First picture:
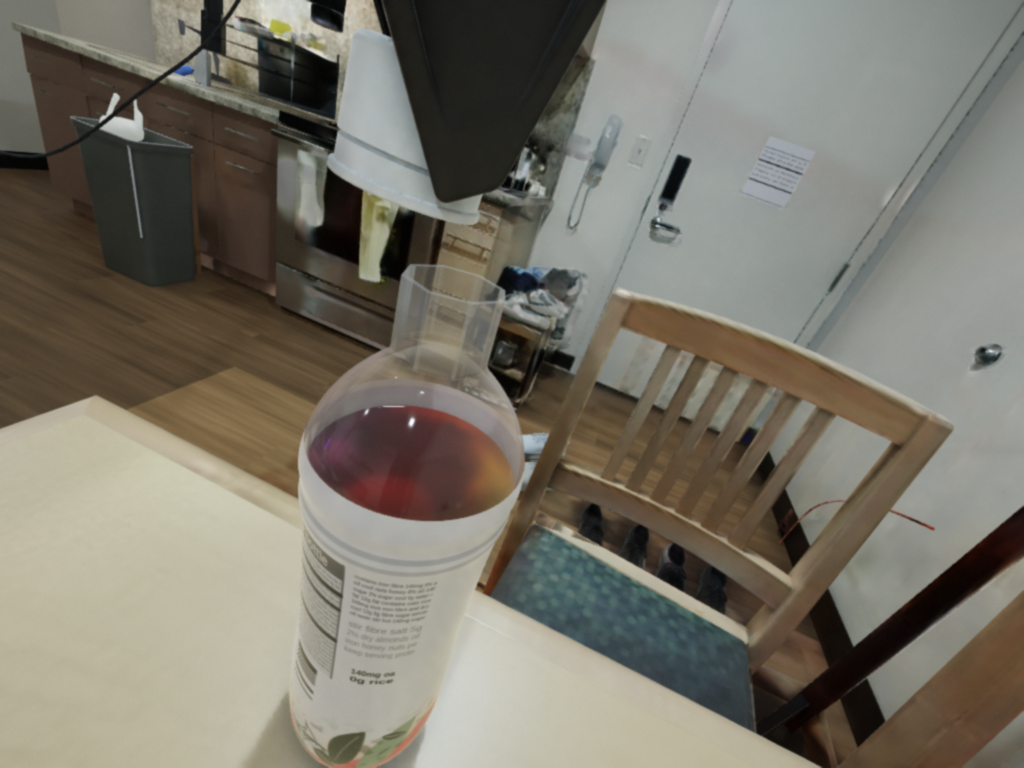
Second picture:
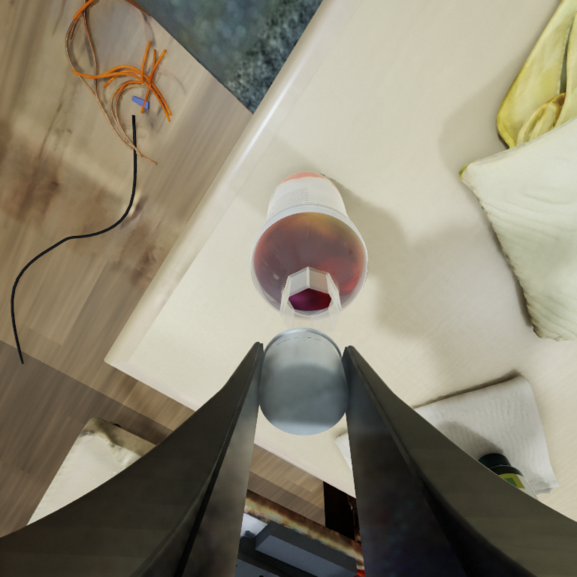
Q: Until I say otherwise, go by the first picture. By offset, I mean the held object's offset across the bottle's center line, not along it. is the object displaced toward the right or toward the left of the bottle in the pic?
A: toward the left
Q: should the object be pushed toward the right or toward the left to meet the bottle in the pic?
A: toward the right
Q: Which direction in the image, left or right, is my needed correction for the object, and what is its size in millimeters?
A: Right, 14.5 mm
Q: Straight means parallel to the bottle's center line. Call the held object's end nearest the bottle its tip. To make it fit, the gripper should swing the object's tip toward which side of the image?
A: Right
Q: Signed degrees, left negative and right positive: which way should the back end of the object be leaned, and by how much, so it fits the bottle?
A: -6°
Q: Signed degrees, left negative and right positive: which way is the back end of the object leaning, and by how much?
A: +6°
